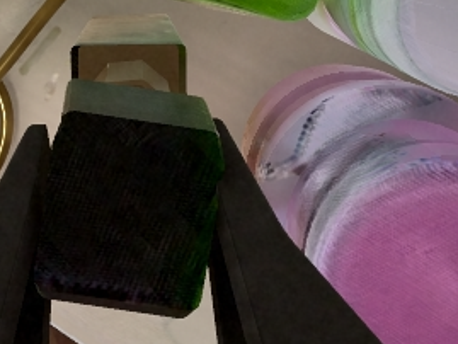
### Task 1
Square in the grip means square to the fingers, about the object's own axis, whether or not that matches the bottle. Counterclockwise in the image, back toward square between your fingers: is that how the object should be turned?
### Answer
Yes

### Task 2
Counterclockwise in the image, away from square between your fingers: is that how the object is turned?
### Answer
No
